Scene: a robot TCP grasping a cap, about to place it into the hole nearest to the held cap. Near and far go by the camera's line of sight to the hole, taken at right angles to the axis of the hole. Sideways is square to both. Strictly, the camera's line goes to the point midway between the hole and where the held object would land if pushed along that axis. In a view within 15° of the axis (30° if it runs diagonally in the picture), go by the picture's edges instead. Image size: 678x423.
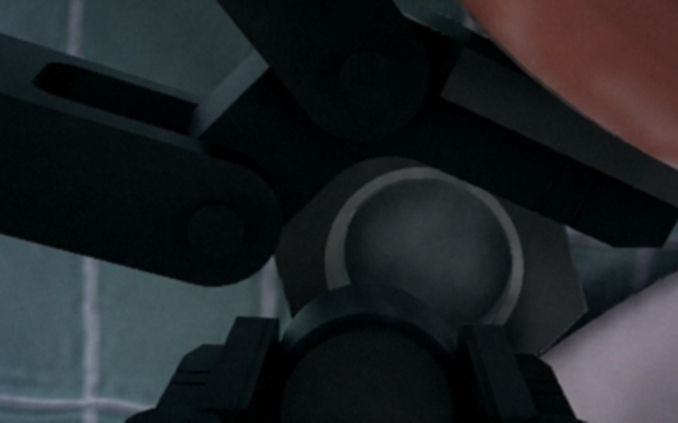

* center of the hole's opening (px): (422, 265)
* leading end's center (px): (367, 369)
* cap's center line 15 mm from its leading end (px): (367, 408)
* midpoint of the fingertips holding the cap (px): (367, 391)
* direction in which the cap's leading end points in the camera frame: [-0.03, -0.18, 0.98]
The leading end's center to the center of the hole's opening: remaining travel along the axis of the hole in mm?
Hard to tell from nearly end-on: about 0 to 14 mm. A look from the side would settle it.
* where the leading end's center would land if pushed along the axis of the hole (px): (375, 350)
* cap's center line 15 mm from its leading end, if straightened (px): (352, 401)
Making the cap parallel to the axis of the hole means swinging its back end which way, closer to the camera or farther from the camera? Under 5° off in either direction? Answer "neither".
neither
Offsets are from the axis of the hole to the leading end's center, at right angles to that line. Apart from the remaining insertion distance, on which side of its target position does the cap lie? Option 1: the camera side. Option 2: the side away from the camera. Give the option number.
2
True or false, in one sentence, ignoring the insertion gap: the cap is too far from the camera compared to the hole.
True, it is too far from the camera.
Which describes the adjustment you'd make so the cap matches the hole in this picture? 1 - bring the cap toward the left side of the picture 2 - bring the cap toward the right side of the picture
2
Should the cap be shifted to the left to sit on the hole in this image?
No
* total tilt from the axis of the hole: 9°
